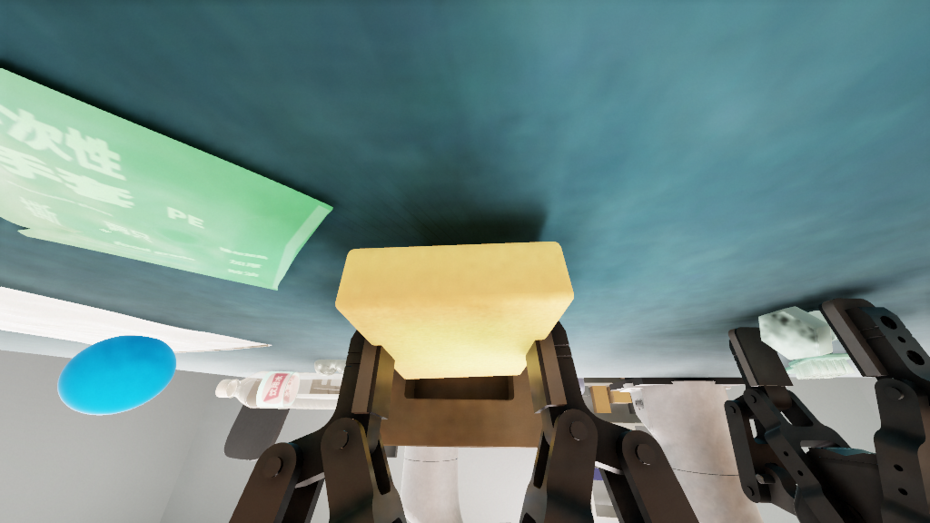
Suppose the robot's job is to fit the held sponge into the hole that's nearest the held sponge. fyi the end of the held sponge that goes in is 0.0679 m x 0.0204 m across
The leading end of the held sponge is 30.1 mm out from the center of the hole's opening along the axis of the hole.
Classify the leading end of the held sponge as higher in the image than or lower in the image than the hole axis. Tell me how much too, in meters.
0.0079 m higher
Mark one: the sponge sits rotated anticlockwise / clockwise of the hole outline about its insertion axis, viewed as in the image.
anticlockwise
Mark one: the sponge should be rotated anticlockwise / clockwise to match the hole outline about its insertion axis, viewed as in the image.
clockwise
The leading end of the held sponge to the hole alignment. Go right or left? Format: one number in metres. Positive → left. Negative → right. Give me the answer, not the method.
0.0029
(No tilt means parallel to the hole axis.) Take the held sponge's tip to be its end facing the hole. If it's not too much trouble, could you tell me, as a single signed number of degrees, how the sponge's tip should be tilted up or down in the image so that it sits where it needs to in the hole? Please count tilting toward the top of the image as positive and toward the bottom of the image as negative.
+5°
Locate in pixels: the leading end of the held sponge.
(461, 359)
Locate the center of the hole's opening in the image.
(459, 378)
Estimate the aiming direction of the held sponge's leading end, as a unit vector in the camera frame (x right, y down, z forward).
[0.03, 0.55, 0.83]
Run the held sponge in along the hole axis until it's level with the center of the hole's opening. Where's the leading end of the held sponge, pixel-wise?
(463, 366)
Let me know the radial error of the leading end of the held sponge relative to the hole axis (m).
0.0084
